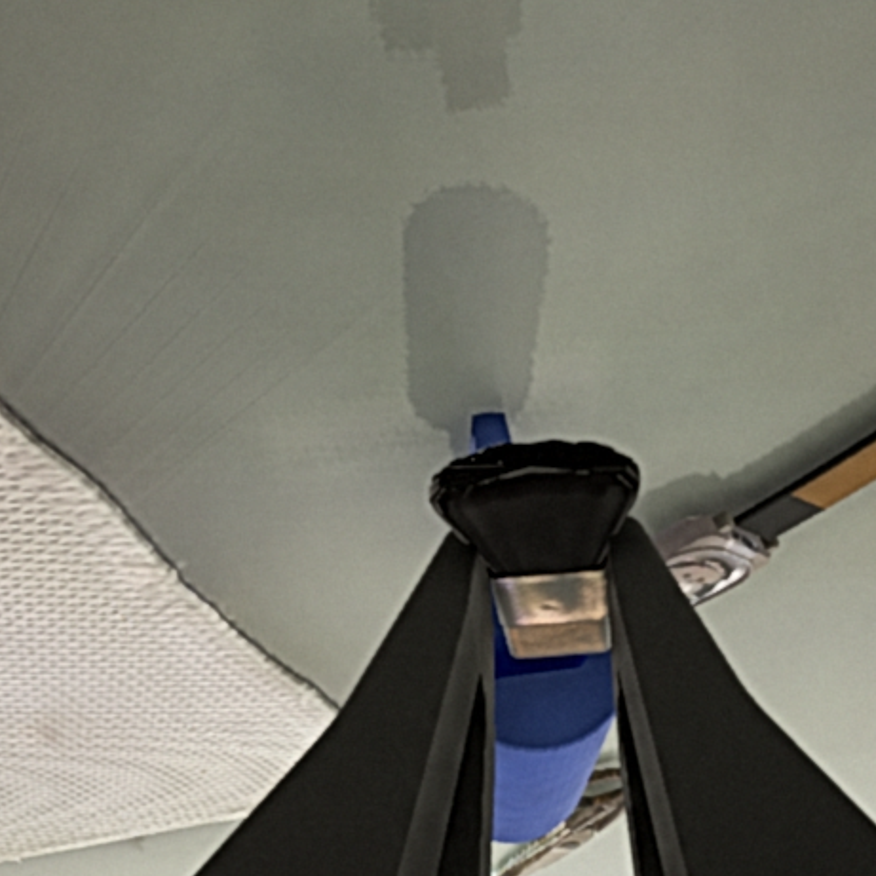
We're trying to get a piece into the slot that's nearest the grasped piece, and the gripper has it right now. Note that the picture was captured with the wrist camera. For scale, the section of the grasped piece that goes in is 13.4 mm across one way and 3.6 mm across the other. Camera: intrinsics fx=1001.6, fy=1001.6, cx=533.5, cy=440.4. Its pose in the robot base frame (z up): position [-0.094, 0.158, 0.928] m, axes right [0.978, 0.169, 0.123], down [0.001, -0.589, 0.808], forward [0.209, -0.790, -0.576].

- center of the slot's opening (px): (533, 652)
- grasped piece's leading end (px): (560, 644)
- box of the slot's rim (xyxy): [477, 627, 588, 677]
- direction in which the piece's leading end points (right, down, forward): [0.09, 0.57, 0.82]
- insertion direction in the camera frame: [-0.09, 0.59, 0.80]
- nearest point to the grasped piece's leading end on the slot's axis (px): (550, 577)
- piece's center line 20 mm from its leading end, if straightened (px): (582, 563)
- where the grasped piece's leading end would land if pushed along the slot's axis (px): (541, 713)

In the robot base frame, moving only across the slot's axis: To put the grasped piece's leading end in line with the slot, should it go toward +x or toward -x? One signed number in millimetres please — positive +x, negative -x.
-0.1

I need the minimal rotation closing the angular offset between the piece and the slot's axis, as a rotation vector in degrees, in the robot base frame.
[0, 0, -11]

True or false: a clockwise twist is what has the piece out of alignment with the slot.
True

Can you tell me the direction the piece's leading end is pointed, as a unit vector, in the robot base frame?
[0.26, -0.97, 0.00]

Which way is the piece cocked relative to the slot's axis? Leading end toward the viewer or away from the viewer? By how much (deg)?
4° away

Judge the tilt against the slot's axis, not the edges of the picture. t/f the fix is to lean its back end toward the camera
false

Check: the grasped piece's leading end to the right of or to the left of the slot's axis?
right

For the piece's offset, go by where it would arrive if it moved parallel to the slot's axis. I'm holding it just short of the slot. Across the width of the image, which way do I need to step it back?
To the left.

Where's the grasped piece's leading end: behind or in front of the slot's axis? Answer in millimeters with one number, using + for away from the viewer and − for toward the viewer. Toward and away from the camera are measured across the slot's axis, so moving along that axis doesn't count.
-8.6

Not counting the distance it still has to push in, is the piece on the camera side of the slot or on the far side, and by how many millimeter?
On the camera side, 8.6 mm.

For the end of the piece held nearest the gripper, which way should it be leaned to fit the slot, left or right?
right
